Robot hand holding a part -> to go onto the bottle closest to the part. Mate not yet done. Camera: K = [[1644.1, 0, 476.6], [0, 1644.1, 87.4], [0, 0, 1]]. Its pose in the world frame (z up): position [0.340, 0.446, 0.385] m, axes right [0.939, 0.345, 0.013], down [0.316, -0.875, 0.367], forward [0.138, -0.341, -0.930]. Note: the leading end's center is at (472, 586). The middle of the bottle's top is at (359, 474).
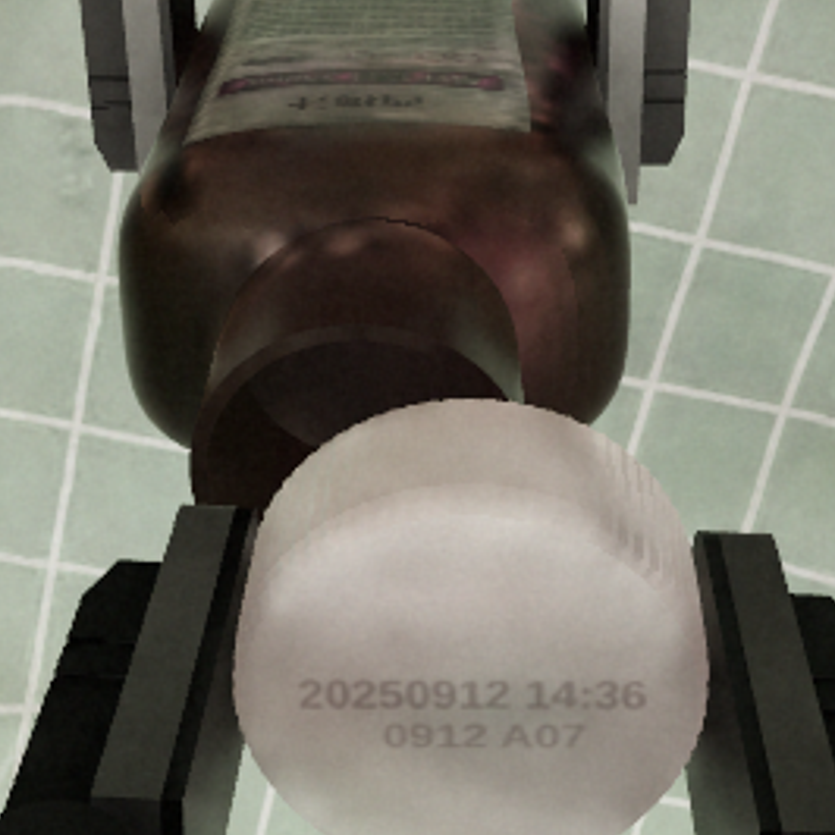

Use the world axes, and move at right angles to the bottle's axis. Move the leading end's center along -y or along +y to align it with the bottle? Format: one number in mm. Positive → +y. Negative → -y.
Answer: -1.6

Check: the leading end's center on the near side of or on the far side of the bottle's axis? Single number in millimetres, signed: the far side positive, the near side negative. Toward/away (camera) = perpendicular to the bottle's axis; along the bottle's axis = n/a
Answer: 1.9

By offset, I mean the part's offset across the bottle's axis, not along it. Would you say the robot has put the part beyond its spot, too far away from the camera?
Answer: Yes

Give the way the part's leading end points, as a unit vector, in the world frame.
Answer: [0.02, 0.01, -1.00]

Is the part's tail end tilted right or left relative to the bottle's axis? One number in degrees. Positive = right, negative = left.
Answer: -1

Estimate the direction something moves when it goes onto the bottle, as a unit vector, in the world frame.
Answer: [0.00, 0.00, -1.00]

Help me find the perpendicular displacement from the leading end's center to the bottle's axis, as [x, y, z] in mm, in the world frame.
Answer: [-11.4, -1.6, 0.0]

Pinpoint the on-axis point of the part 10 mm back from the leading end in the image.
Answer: (470, 660)

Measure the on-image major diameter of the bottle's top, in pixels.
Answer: 341

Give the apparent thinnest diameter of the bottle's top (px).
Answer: 286

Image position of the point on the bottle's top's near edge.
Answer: (362, 323)

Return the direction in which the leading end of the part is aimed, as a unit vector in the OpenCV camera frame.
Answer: [0.01, -0.37, 0.93]

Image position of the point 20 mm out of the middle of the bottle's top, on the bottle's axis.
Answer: (347, 604)

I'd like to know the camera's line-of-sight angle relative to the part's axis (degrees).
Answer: 38

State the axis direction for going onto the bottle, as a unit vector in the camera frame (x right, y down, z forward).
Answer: [-0.01, -0.37, 0.93]
